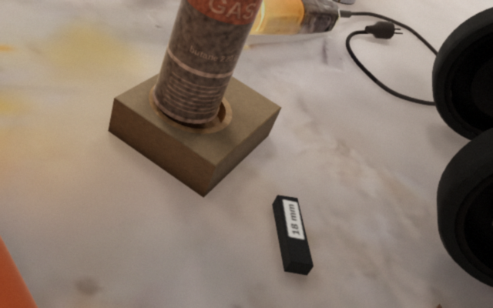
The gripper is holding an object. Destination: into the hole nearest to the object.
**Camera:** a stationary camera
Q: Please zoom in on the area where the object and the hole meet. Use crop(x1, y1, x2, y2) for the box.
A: crop(70, 0, 280, 210)
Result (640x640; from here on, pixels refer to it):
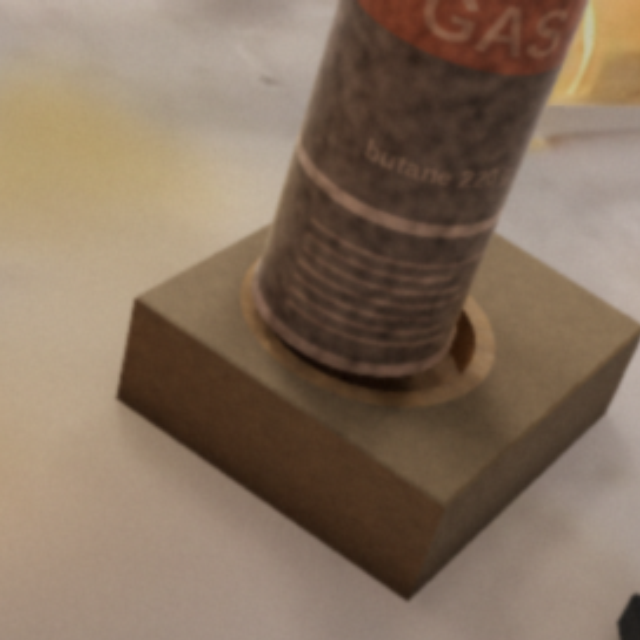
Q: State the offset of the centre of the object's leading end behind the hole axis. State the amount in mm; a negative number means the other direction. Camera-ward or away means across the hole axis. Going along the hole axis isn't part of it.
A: -1.4
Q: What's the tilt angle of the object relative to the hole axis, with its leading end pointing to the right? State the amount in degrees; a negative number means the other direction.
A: -2.0
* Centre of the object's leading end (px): (353, 308)
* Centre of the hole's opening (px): (370, 318)
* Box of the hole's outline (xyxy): [261, 250, 475, 391]
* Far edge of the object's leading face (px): (371, 253)
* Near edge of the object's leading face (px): (334, 370)
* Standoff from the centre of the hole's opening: 2.5 mm
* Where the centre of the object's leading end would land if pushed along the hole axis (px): (351, 314)
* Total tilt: 2.0°
